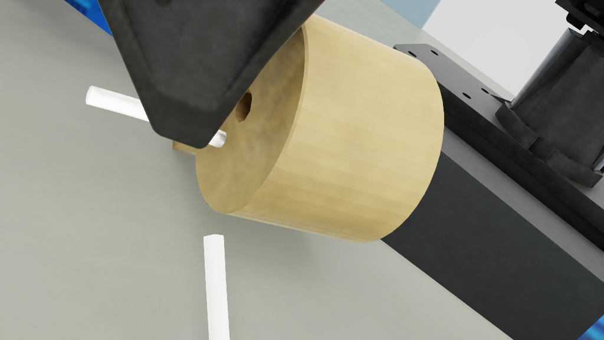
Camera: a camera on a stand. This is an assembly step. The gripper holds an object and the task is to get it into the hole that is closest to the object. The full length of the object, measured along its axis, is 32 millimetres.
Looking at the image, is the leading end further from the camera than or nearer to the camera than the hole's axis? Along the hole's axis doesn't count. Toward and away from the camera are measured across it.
Nearer

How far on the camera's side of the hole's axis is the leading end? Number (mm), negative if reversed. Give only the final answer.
5.3

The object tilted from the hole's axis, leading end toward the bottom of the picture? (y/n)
Yes

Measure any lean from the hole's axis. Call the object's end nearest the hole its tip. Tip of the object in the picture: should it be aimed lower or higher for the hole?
higher

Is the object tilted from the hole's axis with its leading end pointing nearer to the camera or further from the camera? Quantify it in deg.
1° nearer

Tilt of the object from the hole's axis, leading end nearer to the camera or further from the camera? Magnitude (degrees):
1° nearer

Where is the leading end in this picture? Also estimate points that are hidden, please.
(222,140)

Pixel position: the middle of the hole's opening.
(243,105)

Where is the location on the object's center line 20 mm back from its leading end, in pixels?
(141,112)

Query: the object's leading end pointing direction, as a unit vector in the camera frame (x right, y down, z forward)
[0.82, 0.28, 0.51]

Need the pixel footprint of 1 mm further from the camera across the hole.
1.7

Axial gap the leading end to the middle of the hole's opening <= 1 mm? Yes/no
No

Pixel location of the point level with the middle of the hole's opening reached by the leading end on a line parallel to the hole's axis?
(241,145)
